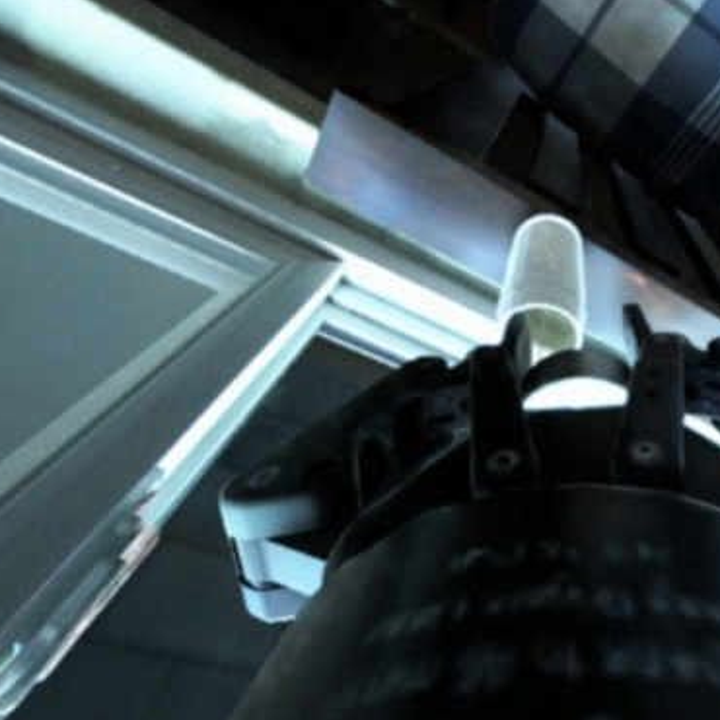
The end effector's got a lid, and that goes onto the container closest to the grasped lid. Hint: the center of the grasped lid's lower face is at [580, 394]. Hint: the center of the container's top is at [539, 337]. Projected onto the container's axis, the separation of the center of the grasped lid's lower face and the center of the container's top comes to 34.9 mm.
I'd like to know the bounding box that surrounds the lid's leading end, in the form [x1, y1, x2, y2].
[519, 347, 641, 436]

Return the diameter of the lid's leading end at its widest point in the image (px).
121

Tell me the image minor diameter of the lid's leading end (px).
88

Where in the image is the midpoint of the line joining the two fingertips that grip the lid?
[577, 329]

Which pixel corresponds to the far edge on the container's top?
[539, 368]

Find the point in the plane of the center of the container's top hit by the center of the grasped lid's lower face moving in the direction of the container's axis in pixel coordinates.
[577, 329]

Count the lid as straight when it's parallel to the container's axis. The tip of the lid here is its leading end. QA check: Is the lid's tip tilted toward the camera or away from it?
The tip is tilted 3° away from the camera.

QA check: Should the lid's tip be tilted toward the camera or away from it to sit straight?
The tip should be tilted 3° toward the camera.

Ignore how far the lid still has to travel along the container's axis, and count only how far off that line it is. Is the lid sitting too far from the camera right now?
No
